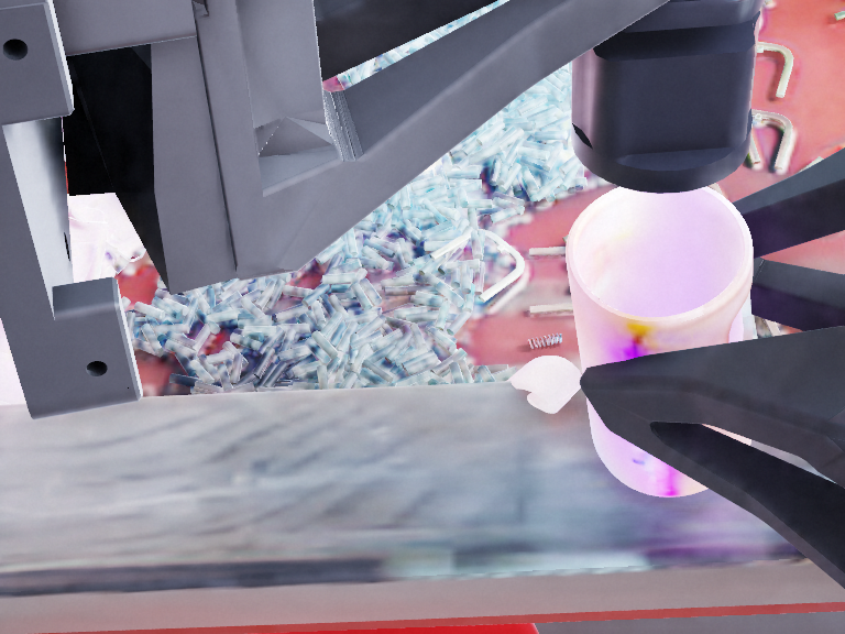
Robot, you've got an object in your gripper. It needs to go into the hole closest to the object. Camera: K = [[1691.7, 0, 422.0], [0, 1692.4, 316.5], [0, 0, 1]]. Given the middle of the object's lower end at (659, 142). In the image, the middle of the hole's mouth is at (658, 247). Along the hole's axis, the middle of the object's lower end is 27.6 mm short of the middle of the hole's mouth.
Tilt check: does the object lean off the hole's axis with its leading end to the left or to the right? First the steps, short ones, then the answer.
Leading end at (659, 142)
20 mm back along its center line: (666, 31)
If it were straight, that would be at (653, 51)
The difference has a component of 14.0 px to the right
At about 6.96 px/mm, that's 14.0 / 6.96 = 2.0 mm
Its rear end leans asin(2.0 / 20) = 6° that way, so its leading end points to the left
So: Left
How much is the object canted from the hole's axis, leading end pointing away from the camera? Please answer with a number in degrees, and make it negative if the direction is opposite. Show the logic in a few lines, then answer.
If it were straight, the object would be seen about 41° from end-on
It's seen about 53° from end-on
Its rear end leans 53 - 41 = 12° further from the camera, so its leading end points nearer to the camera
So: -12
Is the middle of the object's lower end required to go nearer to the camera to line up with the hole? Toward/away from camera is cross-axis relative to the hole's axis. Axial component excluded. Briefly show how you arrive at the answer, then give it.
Leading end at (659, 142), hole at (658, 247)
Gap along the axis ≈ 27.6 mm
Pushed straight in, it lands at (667, 250)
Its miss has a component of 3.8 px nearer to the camera
Scale that way ≈ 4.76 px/mm
Offset = 3.8 / 4.76 = 0.8 mm
So: No
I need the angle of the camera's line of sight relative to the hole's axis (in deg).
37°
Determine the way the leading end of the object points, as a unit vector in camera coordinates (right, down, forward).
[0.05, 0.74, 0.68]
